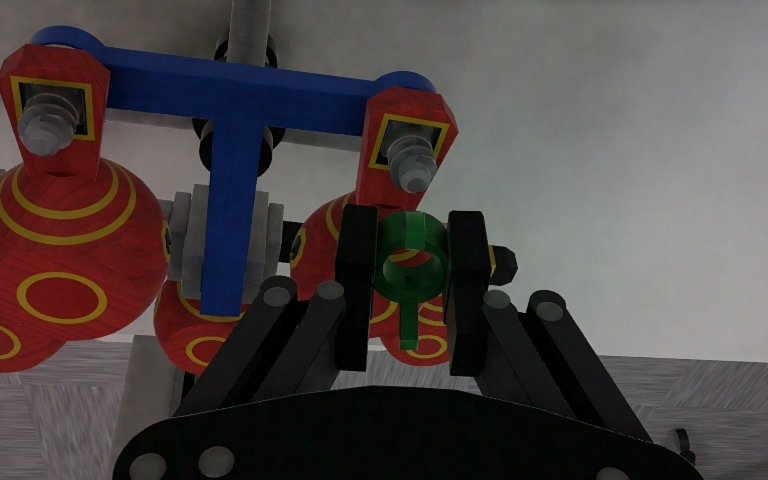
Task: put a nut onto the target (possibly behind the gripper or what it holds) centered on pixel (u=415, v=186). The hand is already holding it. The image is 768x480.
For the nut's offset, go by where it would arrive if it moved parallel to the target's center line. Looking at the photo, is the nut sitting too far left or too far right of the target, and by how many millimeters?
Too far left, 3.1 mm

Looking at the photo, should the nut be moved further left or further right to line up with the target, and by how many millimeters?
Further right, 3.1 mm

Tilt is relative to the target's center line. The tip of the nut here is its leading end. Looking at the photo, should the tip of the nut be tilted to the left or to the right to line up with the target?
To the left.

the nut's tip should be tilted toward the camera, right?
yes

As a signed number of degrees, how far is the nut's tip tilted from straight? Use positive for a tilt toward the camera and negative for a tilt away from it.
-9°

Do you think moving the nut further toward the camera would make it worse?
No

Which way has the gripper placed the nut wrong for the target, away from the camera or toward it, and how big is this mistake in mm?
Away from the camera, 6.9 mm.

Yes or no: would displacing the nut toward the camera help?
Yes
